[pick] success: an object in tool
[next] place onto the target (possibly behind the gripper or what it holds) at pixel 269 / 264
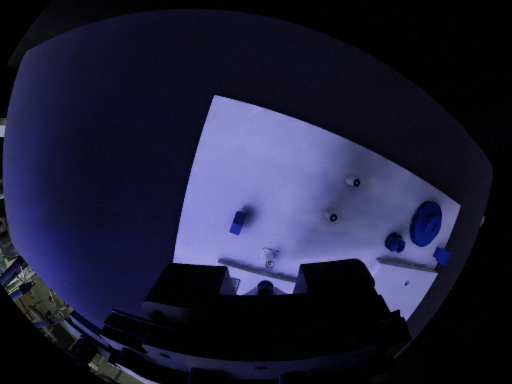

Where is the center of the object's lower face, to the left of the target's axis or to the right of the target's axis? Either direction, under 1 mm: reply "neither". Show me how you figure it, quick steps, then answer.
Leading end at x=265, y=287, target at x=269, y=264
Gap along the axis ≈ 26.2 mm
Pushed straight on, it lands at x=264, y=271
Its miss has a component of 5.2 px to the left
Scale that way ≈ 1.01 px/mm
Offset = 5.2 / 1.01 = 5.1 mm
Answer: left

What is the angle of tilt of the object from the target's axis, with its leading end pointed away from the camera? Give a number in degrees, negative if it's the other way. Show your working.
Leading end at x=265, y=287
10 mm back along its center line: x=265, y=292
If it were straight, that would be at x=265, y=294
The difference has a component of 1.4 px nearer to the camera
At about 0.87 px/mm, that's 1.4 / 0.87 = 1.6 mm
Its back end leans asin(1.6 / 10) = 9° that way, so its leading end points further from the camera
Answer: 9

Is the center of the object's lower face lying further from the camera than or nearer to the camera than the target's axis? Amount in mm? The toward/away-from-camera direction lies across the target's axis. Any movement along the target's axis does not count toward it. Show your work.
Leading end at x=265, y=287, target at x=269, y=264
Gap along the axis ≈ 26.2 mm
Pushed straight on, it lands at x=264, y=271
Its miss has a component of 6.1 px further from the camera
Scale that way ≈ 0.83 px/mm
Offset = 6.1 / 0.83 = 7.3 mm
Answer: 7.3 mm further

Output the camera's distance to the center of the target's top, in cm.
19.4 cm

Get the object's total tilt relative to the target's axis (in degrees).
9
